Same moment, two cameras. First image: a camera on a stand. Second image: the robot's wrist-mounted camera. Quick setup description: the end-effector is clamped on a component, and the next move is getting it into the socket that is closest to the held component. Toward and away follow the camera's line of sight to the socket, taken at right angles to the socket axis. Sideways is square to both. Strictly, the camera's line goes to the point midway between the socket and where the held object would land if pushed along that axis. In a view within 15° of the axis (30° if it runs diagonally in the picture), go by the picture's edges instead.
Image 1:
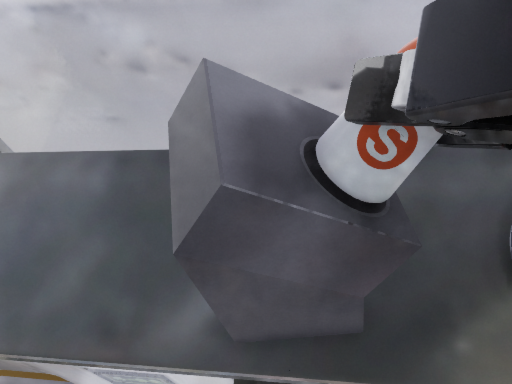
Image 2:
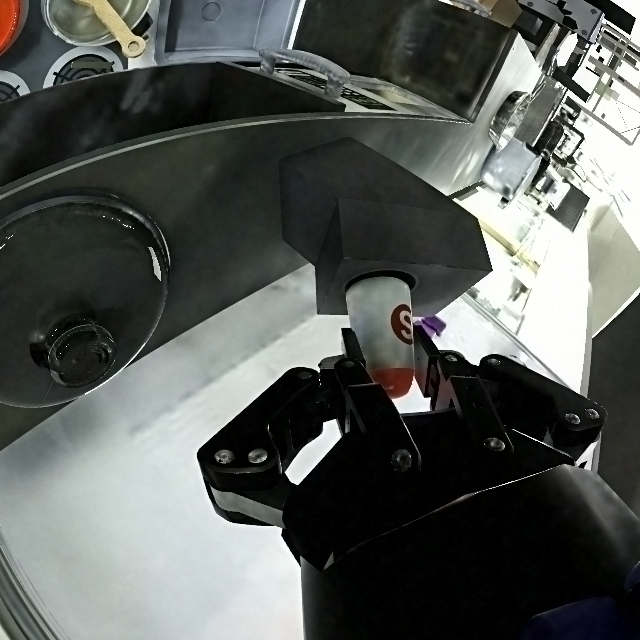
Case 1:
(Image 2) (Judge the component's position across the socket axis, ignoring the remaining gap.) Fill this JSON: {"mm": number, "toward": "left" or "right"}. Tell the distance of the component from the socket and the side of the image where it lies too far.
{"mm": 1.8, "toward": "left"}

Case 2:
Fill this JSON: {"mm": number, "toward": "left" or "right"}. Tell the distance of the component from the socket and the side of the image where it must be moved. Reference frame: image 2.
{"mm": 1.8, "toward": "right"}

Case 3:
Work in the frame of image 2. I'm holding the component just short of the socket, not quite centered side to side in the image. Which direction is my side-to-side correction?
Rightward.
